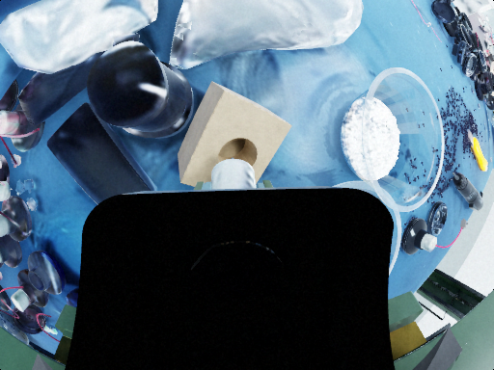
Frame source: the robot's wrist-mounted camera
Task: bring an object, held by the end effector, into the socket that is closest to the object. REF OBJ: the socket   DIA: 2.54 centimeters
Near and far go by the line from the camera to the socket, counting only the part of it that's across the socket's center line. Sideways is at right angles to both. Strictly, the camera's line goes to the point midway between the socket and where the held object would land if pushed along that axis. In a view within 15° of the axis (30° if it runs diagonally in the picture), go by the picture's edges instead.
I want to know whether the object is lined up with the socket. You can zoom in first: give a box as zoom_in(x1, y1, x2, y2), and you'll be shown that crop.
zoom_in(170, 100, 270, 200)
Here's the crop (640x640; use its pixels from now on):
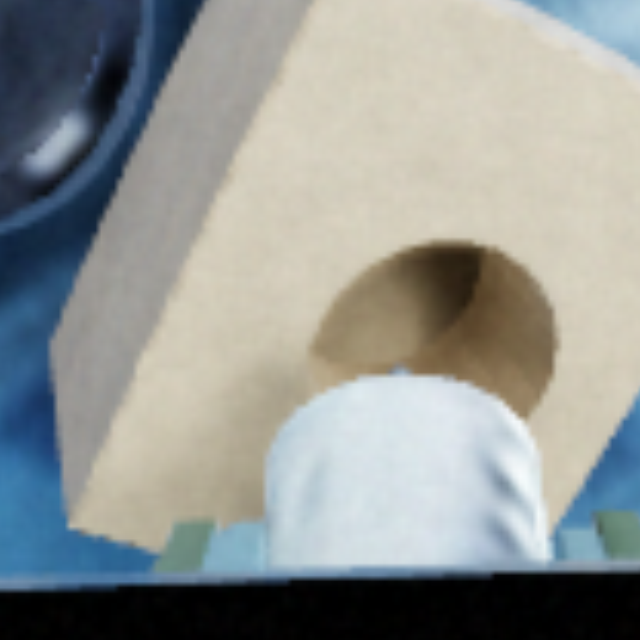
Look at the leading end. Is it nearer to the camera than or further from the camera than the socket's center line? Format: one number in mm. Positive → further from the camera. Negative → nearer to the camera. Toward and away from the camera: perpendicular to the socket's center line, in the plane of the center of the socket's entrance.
-2
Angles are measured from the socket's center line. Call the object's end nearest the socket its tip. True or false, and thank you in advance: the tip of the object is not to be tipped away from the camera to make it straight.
False
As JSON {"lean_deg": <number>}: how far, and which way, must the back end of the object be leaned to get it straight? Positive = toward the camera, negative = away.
{"lean_deg": 5}
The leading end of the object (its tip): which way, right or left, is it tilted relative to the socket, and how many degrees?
Right, 18°
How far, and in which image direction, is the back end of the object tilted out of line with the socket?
18° to the left
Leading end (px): (399, 374)
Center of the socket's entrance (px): (435, 361)
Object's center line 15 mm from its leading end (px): (403, 486)
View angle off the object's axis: 41°
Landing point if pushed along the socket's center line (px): (395, 366)
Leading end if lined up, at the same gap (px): (440, 369)
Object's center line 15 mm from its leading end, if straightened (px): (444, 454)
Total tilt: 18°
